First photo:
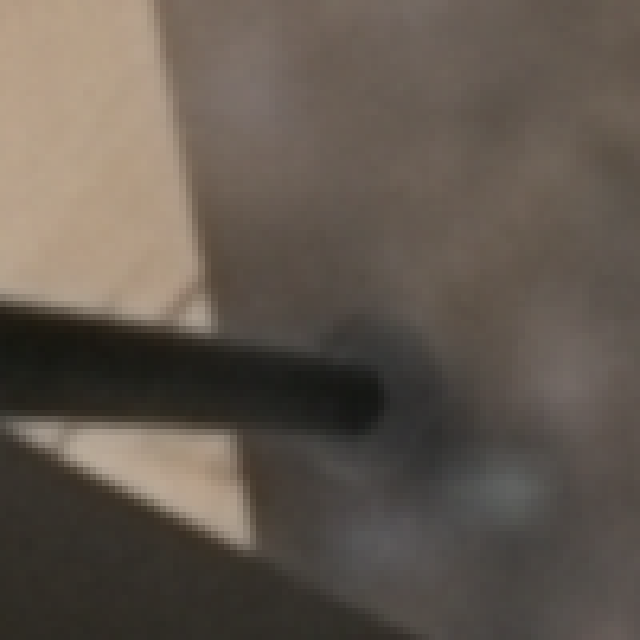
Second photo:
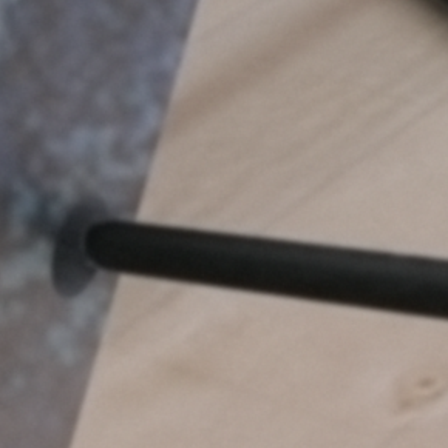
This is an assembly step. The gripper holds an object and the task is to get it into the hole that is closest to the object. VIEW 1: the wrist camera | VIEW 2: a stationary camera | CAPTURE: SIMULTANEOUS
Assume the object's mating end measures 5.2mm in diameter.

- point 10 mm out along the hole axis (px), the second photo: (174, 277)
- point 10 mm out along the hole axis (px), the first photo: (274, 355)
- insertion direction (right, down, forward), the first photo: [0.58, 0.24, 0.78]
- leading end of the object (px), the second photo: (86, 242)
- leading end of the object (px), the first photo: (366, 399)
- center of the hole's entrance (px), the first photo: (365, 394)
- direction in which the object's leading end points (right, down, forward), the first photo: [0.56, 0.09, 0.82]
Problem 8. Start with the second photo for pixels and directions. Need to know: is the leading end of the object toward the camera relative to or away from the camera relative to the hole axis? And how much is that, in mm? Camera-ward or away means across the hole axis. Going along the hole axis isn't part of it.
0 mm
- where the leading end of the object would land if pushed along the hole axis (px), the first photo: (372, 401)
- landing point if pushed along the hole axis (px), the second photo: (80, 240)
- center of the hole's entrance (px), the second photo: (80, 246)
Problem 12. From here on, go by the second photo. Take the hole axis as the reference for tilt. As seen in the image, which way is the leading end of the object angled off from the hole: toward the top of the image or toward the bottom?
bottom
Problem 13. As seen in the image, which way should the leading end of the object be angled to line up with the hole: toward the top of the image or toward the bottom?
top
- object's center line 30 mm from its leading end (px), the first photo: (55, 367)
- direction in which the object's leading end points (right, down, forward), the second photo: [-0.89, -0.13, 0.43]
